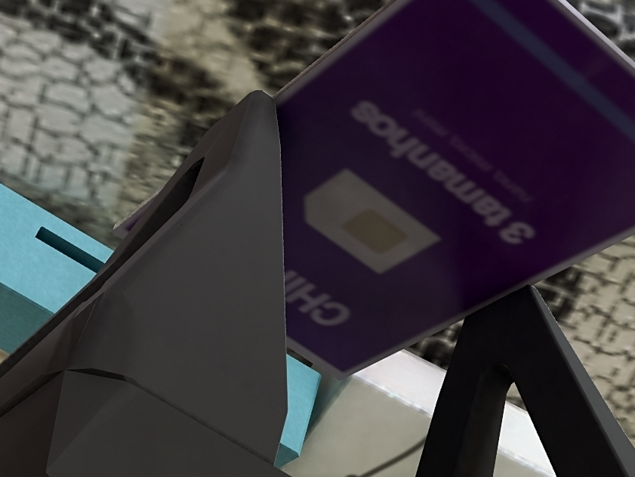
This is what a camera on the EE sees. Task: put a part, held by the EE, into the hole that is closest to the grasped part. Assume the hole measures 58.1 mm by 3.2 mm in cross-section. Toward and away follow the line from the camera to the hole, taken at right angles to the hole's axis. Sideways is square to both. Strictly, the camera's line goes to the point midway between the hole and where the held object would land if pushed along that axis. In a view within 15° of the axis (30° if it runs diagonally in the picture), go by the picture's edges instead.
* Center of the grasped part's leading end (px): (231, 305)
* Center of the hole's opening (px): (154, 300)
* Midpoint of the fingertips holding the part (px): (377, 210)
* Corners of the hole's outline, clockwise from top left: (41, 225), (267, 359), (263, 371), (34, 237)
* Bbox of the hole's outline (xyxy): [34, 225, 267, 371]
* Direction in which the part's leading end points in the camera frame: [-0.61, 0.49, 0.62]
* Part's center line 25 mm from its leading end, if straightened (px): (298, 251)
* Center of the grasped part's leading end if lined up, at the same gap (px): (208, 250)
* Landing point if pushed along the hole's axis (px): (174, 352)

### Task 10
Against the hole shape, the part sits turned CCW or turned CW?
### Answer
CCW

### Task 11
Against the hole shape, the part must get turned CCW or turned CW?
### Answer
CW

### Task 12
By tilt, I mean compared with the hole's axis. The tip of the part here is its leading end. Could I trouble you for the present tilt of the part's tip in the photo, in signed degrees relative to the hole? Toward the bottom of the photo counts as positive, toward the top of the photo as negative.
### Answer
-5.1°

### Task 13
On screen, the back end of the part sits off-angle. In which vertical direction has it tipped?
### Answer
Down

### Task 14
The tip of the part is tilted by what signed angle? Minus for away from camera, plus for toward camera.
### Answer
+6.5°

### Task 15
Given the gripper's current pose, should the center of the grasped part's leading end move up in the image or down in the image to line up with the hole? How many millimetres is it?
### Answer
11.1 mm up

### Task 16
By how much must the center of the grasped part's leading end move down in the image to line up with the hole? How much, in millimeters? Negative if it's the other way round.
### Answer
-11.1
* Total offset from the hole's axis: 12.0 mm
